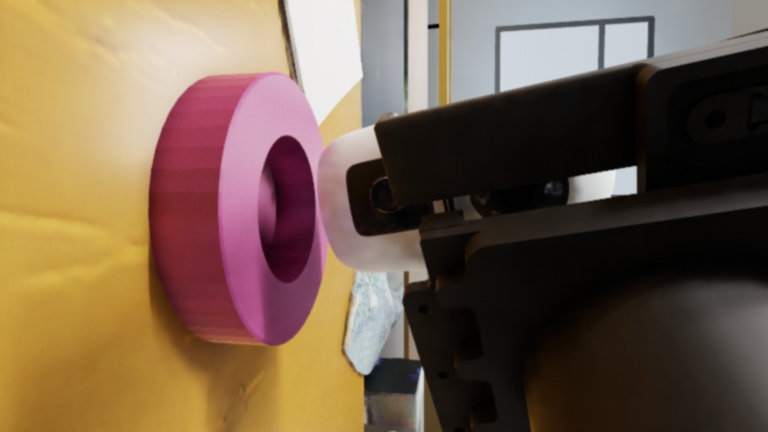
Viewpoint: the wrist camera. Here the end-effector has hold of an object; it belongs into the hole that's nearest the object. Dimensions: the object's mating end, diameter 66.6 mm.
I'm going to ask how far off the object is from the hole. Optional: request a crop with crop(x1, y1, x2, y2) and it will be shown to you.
crop(140, 70, 440, 370)
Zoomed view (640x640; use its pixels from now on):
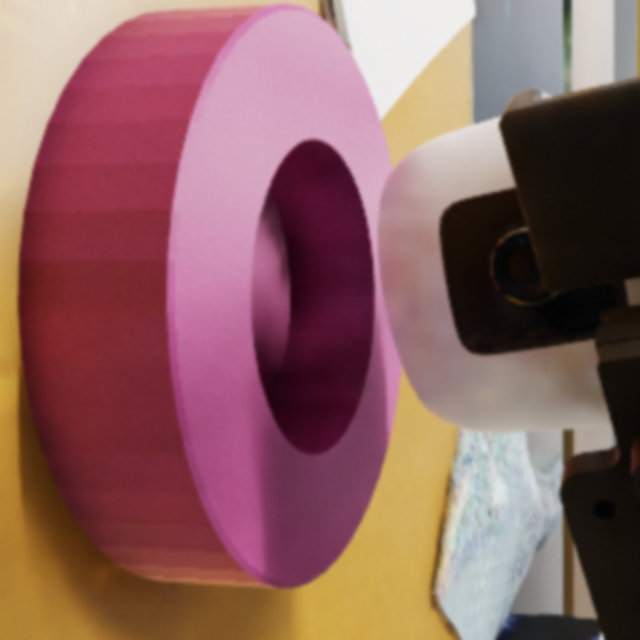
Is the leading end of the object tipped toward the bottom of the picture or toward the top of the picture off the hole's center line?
Down
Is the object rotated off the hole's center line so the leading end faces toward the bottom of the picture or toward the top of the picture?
Down
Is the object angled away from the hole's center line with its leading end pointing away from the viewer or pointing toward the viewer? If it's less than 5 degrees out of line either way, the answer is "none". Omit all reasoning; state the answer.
none
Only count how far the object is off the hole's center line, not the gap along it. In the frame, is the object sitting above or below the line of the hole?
Above
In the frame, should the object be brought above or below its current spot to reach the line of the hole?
Below
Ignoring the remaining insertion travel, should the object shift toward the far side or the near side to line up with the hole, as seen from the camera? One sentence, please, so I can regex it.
It should shift toward the near side.
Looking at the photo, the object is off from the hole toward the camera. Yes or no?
No
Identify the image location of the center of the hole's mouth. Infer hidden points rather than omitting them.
(323, 297)
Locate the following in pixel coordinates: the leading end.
(421, 293)
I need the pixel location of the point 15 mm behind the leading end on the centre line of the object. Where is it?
(487, 281)
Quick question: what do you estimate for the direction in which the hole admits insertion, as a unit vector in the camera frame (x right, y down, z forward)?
[-0.98, -0.01, 0.18]
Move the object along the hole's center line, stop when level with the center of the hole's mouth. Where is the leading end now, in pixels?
(332, 293)
